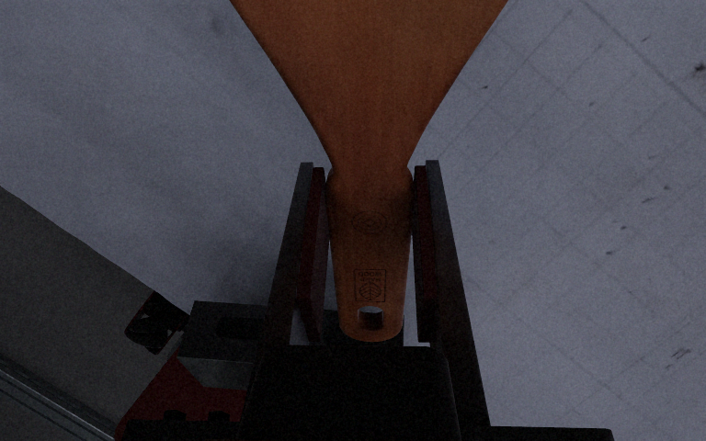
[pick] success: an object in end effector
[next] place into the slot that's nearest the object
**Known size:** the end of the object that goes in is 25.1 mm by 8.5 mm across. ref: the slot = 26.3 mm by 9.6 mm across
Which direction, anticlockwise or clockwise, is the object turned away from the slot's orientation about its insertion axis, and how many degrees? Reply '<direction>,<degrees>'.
anticlockwise,2.7
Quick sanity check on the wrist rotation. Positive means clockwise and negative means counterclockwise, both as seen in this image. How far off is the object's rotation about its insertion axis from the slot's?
-2.7°
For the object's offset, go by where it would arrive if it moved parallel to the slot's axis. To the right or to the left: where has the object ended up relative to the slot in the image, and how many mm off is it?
To the right, 6.9 mm
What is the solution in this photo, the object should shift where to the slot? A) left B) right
A
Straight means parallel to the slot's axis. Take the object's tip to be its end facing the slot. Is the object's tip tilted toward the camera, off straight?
Yes.
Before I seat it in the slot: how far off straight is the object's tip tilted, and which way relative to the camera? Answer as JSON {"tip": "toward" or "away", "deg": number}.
{"tip": "toward", "deg": 4.0}
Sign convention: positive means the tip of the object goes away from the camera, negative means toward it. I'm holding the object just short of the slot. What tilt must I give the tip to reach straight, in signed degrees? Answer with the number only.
4.0
